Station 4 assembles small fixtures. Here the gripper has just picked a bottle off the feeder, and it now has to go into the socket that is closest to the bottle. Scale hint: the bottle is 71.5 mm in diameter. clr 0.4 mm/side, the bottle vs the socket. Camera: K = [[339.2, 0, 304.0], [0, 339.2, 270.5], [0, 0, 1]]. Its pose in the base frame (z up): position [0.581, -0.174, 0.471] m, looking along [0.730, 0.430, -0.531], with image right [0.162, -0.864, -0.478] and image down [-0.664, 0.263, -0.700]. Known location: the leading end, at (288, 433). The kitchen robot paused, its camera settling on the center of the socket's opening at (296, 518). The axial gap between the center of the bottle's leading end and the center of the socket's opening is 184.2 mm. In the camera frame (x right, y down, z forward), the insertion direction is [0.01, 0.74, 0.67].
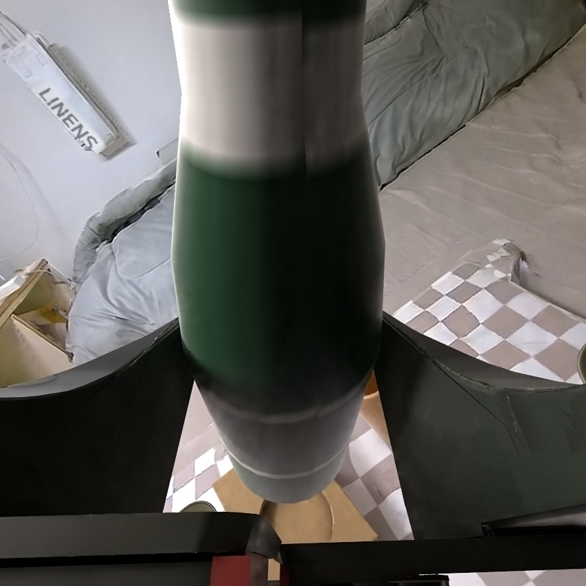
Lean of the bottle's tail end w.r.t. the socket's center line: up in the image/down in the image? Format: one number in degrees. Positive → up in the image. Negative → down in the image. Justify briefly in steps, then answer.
Leading end at (288, 433)
50 mm back along its center line: (286, 398)
If it were straight, that would be at (284, 393)
The difference has a component of 4.9 px down in the image
At about 1.85 px/mm, that's 4.9 / 1.85 = 2.6 mm
Its tail end leans asin(2.6 / 50) = 3° that way, so its leading end points up in the image
Final answer: -3
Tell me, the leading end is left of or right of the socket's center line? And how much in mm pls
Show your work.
Leading end at (288, 433), socket at (296, 518)
Gap along the axis ≈ 184.2 mm
Pushed straight in, it lands at (296, 512)
Its miss has a component of 0.4 px right
Scale that way ≈ 1.03 px/mm
Offset = 0.4 / 1.03 = 0.4 mm
Final answer: right, 0.4 mm
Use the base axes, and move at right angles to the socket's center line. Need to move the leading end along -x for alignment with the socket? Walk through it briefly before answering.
Move right ≈ -0.4 mm, along [0.16, -0.87, -0.47]
Move down in the image ≈ 4.4 mm, along [-0.99, -0.14, -0.08]
x: -0.4 × 0.16 + 4.4 × -0.99 = -4.4 mm
Final answer: yes
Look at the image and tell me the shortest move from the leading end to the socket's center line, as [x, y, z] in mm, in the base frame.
[-4.4, -0.3, -0.2]
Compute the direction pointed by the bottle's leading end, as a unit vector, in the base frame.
[0.05, 0.51, -0.86]
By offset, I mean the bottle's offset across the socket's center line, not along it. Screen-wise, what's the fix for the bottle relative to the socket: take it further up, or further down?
Take it further down on the screen.
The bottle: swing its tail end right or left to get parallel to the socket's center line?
left
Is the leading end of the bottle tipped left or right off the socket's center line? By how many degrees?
left, 2 deg
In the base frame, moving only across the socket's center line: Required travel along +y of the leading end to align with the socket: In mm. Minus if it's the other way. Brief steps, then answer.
Move right ≈ -0.4 mm, along [0.16, -0.87, -0.47]
Move down in the image ≈ 4.4 mm, along [-0.99, -0.14, -0.08]
y: -0.4 × -0.87 + 4.4 × -0.14 = -0.3 mm
Final answer: -0.3
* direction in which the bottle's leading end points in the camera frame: [-0.02, 0.70, 0.71]
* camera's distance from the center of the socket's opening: 40.7 cm
